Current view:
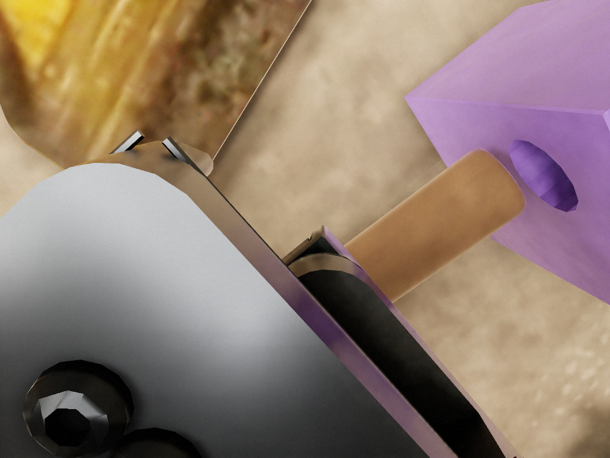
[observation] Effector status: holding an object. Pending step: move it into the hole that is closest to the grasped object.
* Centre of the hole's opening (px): x=541, y=176
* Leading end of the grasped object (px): x=505, y=174
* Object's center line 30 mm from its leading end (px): x=400, y=248
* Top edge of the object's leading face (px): x=481, y=144
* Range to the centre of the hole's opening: 12.0 cm
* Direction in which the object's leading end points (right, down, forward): [0.78, -0.59, -0.22]

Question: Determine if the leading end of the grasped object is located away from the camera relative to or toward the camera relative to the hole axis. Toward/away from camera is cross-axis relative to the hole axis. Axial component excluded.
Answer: Away

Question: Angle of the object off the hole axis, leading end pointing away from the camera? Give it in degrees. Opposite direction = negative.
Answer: -11

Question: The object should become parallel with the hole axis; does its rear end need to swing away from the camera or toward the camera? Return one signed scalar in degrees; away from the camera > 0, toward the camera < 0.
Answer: -11
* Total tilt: 11°
